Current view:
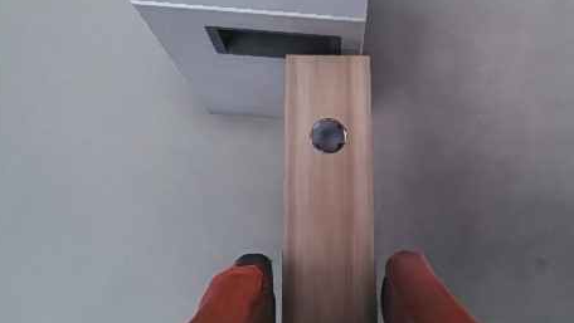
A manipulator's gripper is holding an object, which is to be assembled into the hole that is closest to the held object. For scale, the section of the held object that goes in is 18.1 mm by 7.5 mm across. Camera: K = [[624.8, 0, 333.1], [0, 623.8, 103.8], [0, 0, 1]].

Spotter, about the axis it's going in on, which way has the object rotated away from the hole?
Clockwise
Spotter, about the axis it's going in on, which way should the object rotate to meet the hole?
Counterclockwise
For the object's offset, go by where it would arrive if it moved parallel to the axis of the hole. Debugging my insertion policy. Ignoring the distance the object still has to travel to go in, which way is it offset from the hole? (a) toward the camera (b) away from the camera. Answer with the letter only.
a
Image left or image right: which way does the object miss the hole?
Image right
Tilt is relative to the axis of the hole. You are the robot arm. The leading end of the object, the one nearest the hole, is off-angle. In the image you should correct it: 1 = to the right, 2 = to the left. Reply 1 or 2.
1
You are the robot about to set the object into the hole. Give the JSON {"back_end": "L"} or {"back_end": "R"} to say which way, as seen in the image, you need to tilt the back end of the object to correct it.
{"back_end": "L"}
